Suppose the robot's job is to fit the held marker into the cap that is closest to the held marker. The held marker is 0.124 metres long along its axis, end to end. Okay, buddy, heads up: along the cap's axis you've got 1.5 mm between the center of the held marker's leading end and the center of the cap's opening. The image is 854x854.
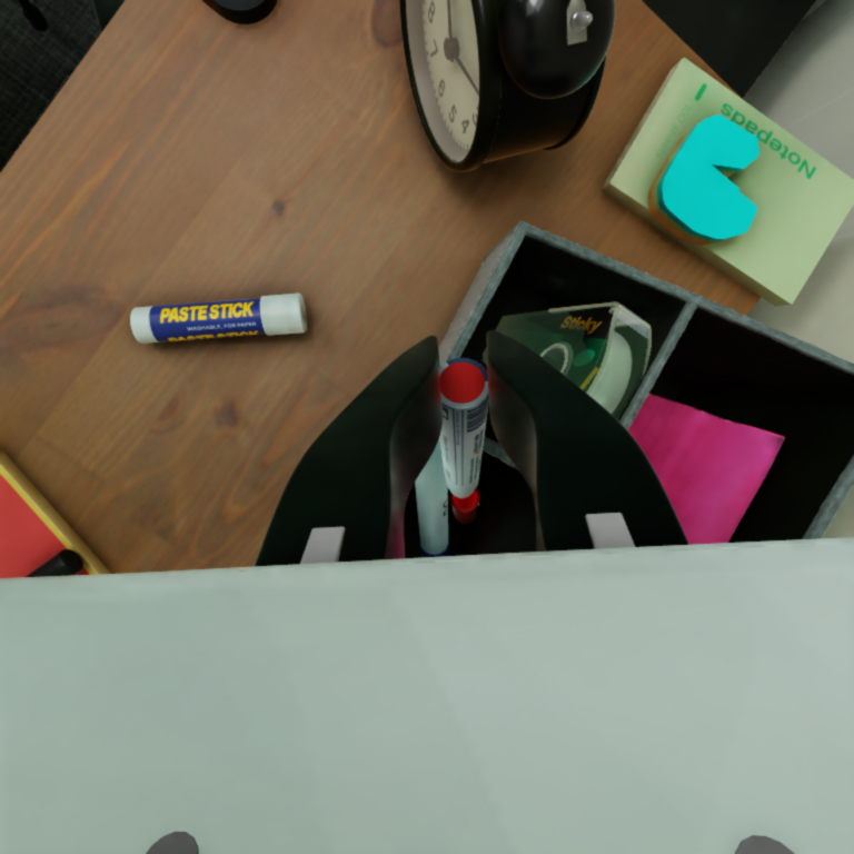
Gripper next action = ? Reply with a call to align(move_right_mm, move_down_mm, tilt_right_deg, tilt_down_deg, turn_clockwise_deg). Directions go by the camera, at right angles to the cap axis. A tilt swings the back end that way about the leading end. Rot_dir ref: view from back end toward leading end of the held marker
align(1.5, 0.4, 0, 0, 0)

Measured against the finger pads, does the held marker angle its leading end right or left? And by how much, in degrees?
3.0 degrees left
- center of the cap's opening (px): (464, 497)
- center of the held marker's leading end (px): (461, 495)
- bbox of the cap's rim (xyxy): [452, 485, 477, 509]
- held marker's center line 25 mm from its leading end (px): (461, 481)
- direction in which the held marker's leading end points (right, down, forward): [0.06, 0.38, 0.92]
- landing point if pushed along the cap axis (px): (462, 496)
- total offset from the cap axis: 2 mm
